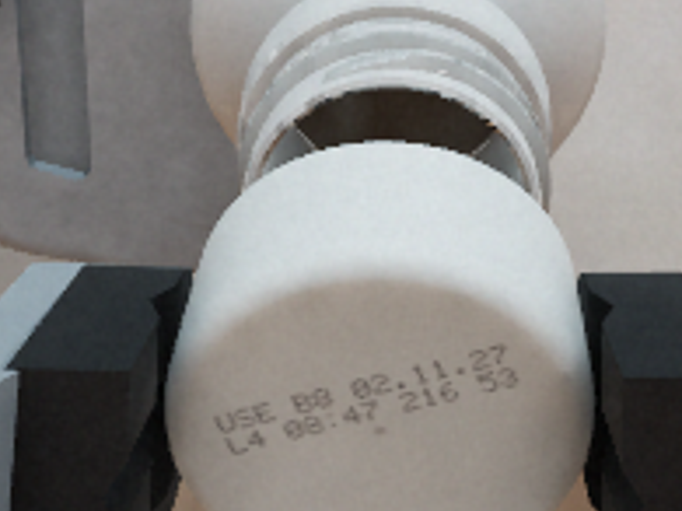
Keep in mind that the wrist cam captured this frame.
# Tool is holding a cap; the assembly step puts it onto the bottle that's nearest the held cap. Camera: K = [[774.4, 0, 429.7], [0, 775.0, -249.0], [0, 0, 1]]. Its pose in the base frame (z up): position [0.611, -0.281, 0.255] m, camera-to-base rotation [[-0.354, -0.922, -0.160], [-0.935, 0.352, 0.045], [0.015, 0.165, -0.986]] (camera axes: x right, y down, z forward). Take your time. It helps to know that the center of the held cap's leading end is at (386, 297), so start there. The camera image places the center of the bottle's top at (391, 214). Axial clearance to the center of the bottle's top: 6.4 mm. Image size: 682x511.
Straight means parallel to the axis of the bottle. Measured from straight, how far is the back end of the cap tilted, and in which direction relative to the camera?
5°, away from the camera
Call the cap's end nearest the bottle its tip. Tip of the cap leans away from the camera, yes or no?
No
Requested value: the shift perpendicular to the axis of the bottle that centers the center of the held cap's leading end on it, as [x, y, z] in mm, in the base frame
[3.8, -1.8, 0.0]
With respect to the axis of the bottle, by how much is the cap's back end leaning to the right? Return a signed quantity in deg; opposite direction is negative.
0
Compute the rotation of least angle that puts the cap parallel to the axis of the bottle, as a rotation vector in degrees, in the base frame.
[2, 4, 0]
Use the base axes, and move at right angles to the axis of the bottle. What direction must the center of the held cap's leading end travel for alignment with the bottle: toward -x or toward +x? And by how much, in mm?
3.8 mm +x
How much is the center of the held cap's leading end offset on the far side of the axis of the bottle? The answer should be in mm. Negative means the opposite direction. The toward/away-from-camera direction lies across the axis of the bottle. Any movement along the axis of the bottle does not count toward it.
4.2
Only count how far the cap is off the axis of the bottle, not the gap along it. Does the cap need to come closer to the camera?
Yes.
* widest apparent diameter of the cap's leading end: 376 px
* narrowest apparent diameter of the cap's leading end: 299 px
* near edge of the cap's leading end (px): (393, 138)
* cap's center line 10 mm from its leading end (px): (381, 401)
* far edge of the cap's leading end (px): (380, 439)
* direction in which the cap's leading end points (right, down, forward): [0.00, -0.24, 0.97]
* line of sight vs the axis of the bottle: 40°
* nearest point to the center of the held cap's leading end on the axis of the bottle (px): (389, 262)
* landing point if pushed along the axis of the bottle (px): (389, 247)
